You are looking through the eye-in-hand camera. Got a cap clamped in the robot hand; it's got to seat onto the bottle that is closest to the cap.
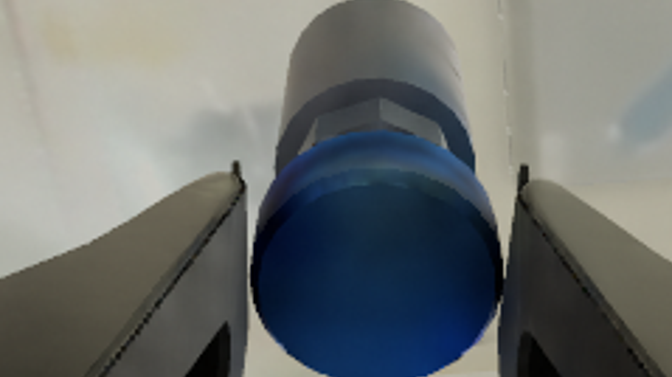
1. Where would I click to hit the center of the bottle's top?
(375, 199)

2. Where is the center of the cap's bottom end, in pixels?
(376, 240)

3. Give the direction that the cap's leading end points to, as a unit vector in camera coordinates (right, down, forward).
[0.00, -0.51, 0.86]

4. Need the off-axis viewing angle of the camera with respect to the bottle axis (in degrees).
27°

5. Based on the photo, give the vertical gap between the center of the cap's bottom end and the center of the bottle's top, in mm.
17.5 mm

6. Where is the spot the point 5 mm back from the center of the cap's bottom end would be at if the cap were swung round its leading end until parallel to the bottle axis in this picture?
(376, 263)

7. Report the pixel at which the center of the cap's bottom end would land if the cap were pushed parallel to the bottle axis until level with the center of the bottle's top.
(375, 169)

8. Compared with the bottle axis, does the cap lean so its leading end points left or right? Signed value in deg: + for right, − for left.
0

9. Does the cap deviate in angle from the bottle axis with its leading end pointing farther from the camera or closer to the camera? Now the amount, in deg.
closer, 1°

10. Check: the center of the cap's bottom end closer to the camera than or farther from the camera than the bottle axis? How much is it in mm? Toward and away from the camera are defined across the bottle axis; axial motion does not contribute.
closer, 4.0 mm

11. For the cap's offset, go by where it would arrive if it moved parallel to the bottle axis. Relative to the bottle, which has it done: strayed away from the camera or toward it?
toward
